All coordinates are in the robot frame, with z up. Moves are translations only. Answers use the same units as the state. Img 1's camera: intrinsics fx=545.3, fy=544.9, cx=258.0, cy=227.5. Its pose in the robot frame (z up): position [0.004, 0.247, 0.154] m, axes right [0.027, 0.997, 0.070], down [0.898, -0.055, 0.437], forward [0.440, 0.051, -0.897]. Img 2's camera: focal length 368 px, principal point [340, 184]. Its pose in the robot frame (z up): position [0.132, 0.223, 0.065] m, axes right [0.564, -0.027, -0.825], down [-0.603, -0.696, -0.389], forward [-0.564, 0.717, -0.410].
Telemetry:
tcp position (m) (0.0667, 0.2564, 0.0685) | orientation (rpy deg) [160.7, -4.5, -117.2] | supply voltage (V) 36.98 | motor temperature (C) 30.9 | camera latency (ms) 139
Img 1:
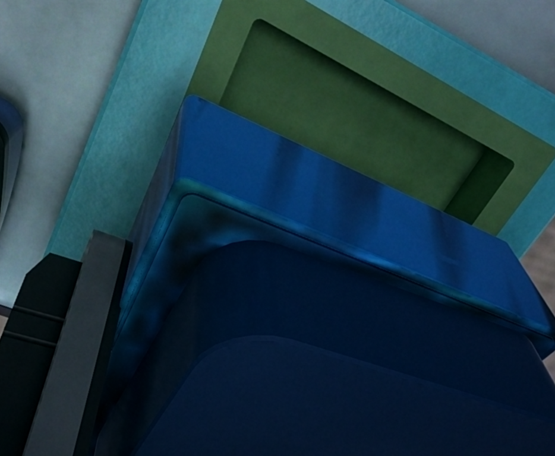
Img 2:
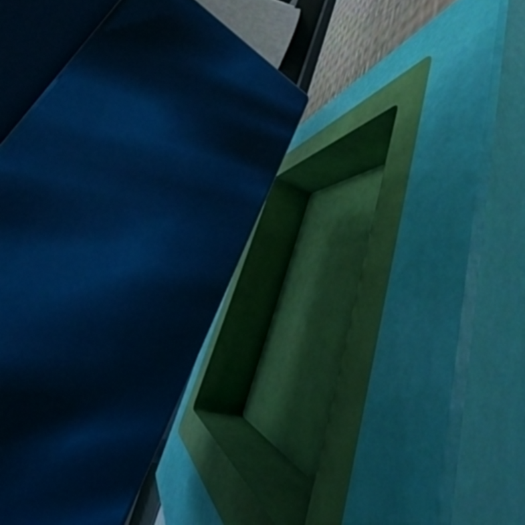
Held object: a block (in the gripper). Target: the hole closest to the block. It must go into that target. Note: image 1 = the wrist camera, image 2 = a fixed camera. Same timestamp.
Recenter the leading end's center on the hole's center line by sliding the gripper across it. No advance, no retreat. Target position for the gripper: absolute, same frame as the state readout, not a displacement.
(0.0633, 0.2700, 0.0685)
